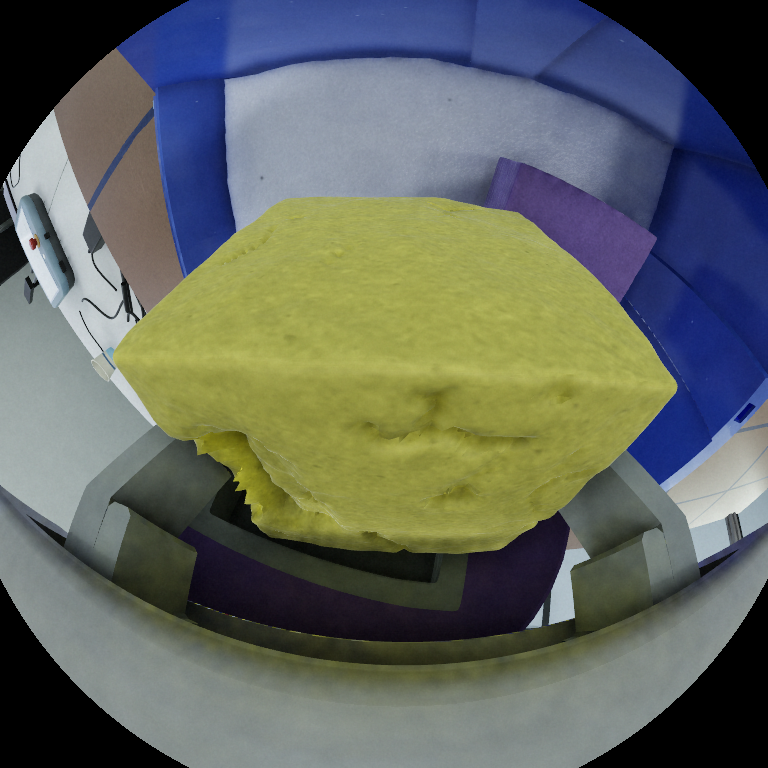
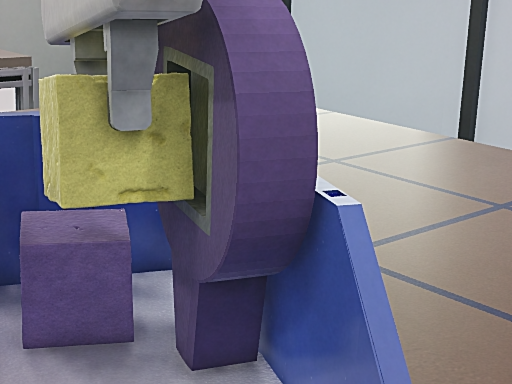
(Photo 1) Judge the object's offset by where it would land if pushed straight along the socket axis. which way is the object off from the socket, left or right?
right
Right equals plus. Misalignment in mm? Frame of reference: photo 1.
12.9 mm
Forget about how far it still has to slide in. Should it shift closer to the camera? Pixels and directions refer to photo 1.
No
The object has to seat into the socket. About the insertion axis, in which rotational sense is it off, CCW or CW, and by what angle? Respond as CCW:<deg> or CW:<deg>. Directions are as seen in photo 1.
CCW:10
